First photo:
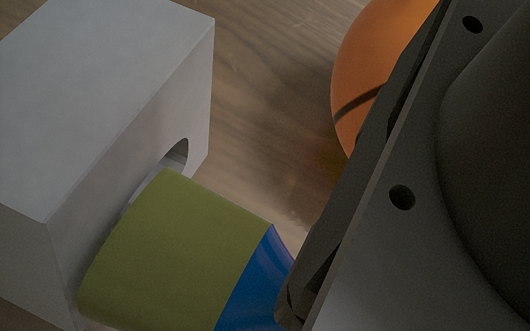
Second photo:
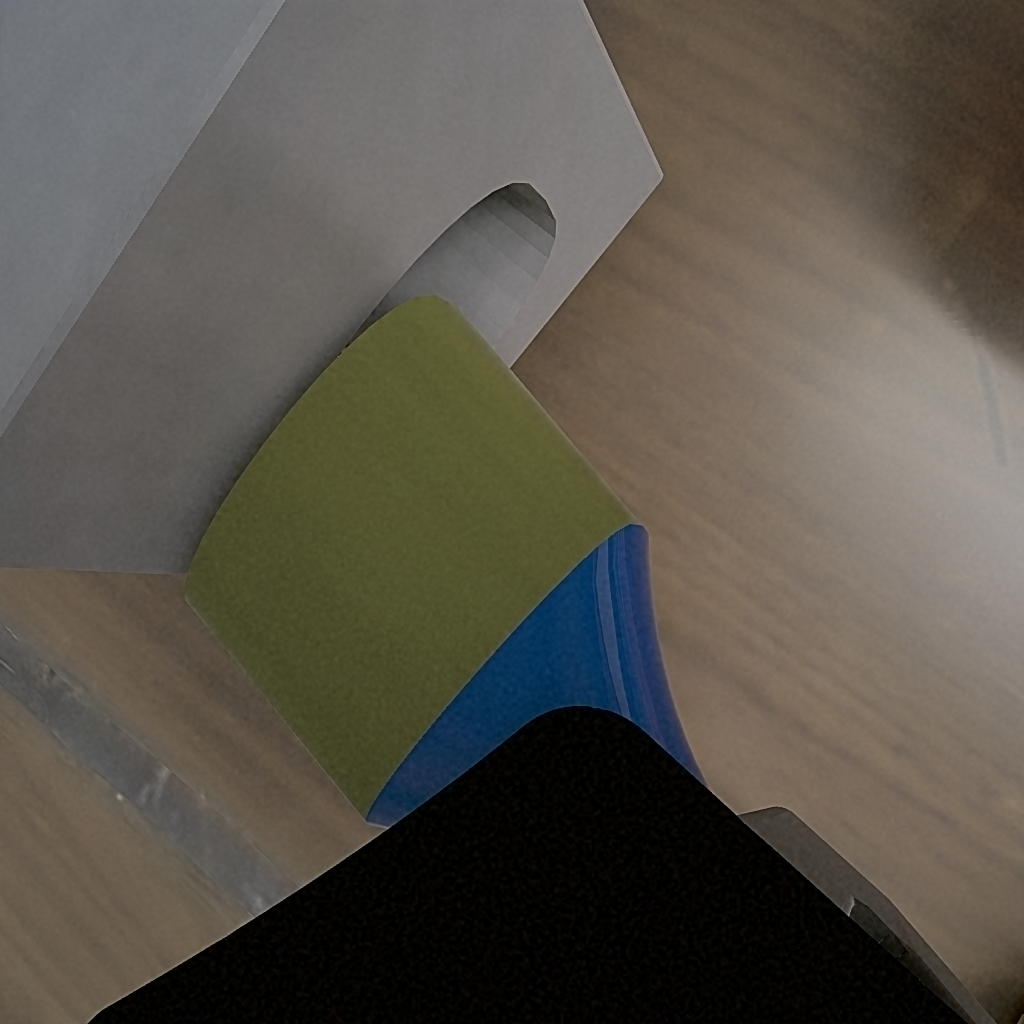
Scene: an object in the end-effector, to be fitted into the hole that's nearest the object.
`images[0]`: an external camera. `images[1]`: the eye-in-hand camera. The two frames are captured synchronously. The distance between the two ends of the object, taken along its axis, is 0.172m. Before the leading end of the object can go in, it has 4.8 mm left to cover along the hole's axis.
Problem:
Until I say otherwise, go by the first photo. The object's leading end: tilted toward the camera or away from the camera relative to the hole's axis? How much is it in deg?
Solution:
Away, 2°
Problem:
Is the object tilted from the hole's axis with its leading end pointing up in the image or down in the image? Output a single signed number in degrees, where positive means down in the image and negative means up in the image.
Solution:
2
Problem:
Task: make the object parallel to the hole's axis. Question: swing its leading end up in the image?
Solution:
Yes
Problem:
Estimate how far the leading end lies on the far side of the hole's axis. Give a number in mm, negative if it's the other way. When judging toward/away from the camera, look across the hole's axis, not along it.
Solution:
-14
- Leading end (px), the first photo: (129, 237)
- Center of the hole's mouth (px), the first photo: (147, 202)
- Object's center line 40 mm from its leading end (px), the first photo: (248, 289)
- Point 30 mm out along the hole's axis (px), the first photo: (228, 240)
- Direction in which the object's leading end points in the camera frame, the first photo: [-0.91, -0.35, 0.21]
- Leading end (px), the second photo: (333, 467)
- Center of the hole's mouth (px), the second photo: (418, 359)
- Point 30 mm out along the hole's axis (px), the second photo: (562, 497)
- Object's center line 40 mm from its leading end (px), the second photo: (528, 683)
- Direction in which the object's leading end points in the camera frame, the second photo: [-0.65, -0.63, 0.42]
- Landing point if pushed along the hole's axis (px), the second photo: (314, 445)
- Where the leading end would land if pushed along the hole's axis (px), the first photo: (116, 231)
